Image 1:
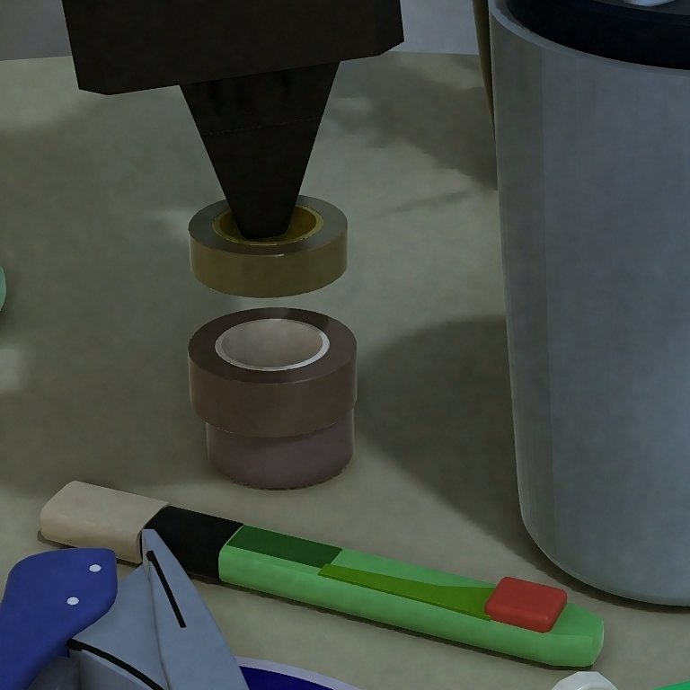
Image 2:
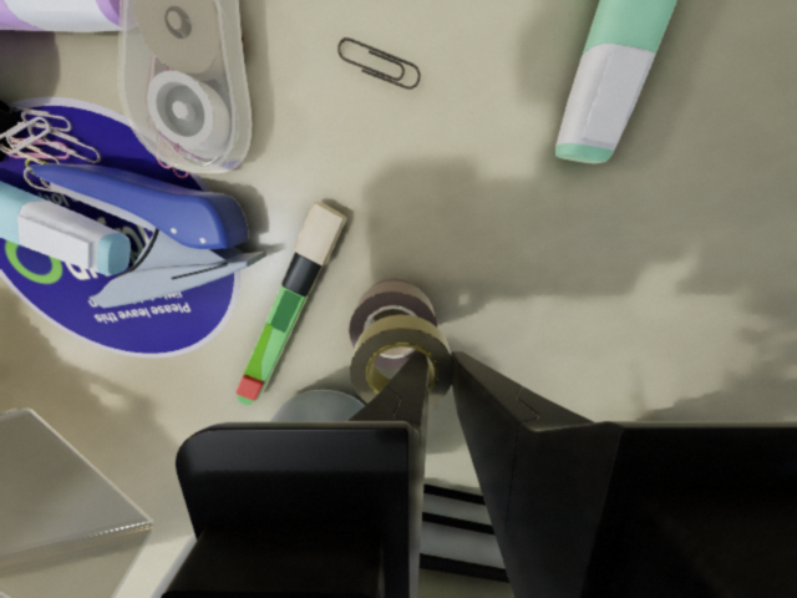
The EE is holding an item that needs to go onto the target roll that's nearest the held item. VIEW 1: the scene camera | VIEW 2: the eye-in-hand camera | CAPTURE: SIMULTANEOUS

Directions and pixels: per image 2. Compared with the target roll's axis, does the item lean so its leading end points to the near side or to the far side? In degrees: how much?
far side, 0.5 degrees
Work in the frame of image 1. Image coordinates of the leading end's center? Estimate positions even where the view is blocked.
(269, 265)
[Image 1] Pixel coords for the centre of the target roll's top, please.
(272, 343)
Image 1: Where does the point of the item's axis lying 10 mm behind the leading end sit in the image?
(268, 226)
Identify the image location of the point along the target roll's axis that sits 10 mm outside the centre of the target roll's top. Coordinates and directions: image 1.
(271, 306)
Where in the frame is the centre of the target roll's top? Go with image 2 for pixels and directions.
(393, 333)
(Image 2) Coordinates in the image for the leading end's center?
(401, 357)
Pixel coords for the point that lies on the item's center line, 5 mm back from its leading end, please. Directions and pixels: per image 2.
(402, 364)
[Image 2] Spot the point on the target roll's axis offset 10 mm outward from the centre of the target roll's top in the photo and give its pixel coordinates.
(392, 344)
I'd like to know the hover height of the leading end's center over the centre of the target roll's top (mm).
19.3 mm
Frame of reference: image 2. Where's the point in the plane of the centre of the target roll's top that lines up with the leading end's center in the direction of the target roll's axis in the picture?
(401, 333)
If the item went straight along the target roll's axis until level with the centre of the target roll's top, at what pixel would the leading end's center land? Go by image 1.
(271, 336)
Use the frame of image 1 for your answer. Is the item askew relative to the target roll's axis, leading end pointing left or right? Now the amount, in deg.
right, 0.5 degrees
